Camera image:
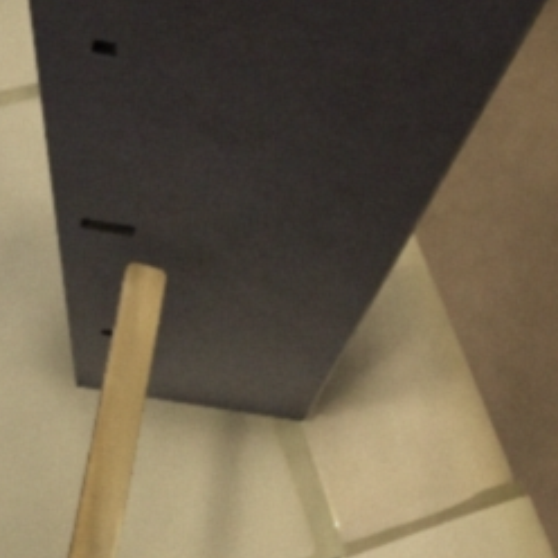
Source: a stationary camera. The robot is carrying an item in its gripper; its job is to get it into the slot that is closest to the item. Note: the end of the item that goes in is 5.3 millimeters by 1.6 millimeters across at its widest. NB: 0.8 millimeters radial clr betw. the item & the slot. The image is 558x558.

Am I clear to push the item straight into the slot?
Not yet. Swing the item's back end 4° to the far side, pivoting on its leading end. Twist it 14° counterclockwise, as seen from its back end. Shift the item 5.7 mm left and 1.2 mm to the near side. Then guide it straight in.
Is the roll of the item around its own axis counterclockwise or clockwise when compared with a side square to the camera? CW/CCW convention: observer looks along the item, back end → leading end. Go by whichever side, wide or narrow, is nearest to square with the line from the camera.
clockwise
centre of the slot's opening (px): [107, 227]
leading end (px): [147, 267]
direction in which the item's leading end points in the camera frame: [0.10, -0.86, 0.51]
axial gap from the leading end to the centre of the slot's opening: 3.8 mm
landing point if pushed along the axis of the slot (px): [152, 239]
